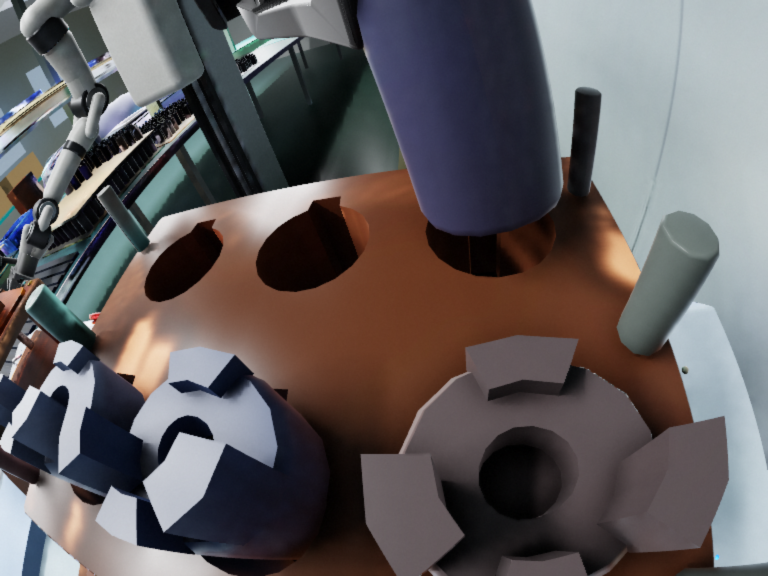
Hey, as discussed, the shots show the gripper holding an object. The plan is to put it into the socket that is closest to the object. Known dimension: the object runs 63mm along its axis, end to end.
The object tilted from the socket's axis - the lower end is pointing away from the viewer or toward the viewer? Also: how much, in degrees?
7° toward
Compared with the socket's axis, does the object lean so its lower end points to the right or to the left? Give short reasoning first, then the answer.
Lower end at [492, 198]
30 mm back along its center line: [455, 51]
If it were straight, that would be at [482, 51]
The difference has a component of 27.6 px to the left
At about 6.01 px/mm, that's 27.6 / 6.01 = 4.6 mm
Its top leans asin(4.6 / 30) = 9° that way, so its lower end points to the right
Answer: Right
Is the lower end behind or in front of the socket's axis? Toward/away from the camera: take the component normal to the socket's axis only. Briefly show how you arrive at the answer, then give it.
Lower end at [492, 198], socket at [489, 220]
Gap along the axis ≈ 7.6 mm
Pushed straight in, it lands at [492, 226]
Its miss has a component of 5.9 px toward the viewer
Scale that way ≈ 2.91 px/mm
Offset = 5.9 / 2.91 = 2.0 mm
Answer: In front
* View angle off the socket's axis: 51°
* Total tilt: 11°
